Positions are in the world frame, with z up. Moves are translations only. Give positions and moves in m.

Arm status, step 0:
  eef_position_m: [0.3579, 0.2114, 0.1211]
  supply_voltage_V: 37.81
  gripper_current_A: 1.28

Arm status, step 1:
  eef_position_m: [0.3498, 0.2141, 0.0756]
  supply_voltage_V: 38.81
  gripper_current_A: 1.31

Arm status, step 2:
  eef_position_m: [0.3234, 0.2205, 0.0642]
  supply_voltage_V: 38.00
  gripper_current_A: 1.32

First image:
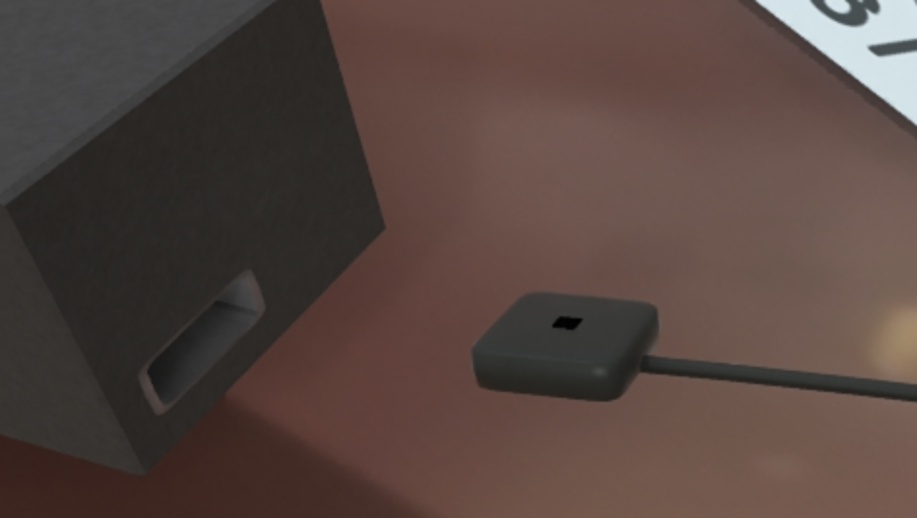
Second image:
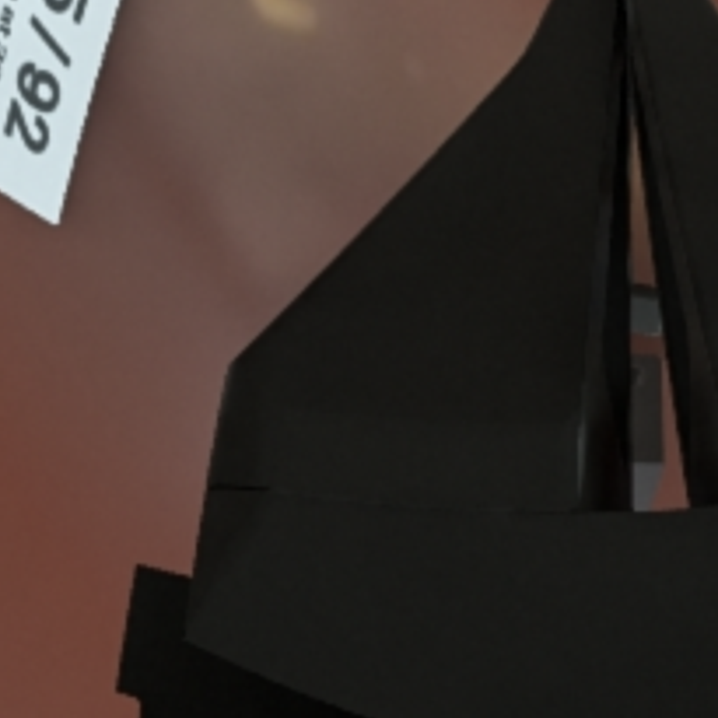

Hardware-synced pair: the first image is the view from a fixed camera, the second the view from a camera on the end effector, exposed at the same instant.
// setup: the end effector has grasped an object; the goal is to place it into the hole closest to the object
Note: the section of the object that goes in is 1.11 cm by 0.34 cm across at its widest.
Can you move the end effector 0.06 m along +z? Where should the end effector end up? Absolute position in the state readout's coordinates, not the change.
[0.3234, 0.2205, 0.1242]
